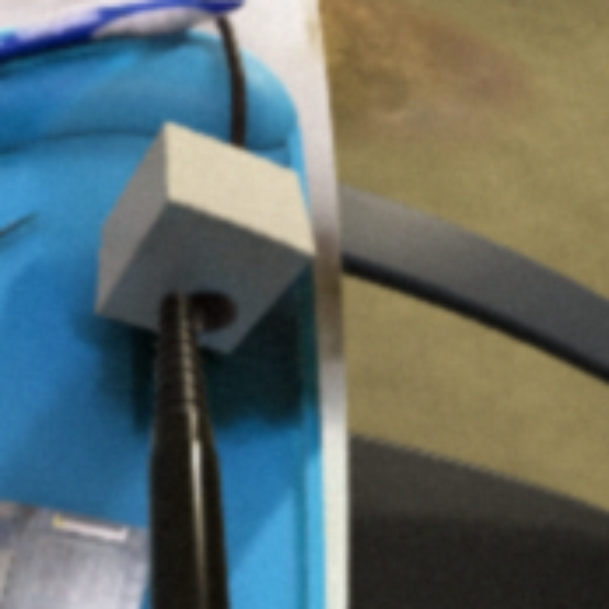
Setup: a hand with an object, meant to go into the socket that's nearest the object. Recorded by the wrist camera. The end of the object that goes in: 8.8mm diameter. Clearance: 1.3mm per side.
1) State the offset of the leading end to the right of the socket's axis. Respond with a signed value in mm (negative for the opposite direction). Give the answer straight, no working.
-6.0

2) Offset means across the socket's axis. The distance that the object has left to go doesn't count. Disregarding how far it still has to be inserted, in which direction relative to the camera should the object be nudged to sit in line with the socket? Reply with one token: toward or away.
away

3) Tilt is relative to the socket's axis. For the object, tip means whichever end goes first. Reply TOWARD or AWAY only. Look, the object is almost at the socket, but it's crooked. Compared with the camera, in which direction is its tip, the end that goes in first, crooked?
TOWARD

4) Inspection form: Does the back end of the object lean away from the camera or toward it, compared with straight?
The back end leans 2.5° away from the camera.

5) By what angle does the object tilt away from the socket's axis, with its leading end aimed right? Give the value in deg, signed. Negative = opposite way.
-0.7
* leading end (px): (175, 300)
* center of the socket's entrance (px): (206, 311)
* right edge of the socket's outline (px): (235, 311)
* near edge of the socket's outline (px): (206, 292)
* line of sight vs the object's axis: 41.9 deg
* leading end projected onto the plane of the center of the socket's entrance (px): (175, 290)
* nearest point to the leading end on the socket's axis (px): (207, 322)
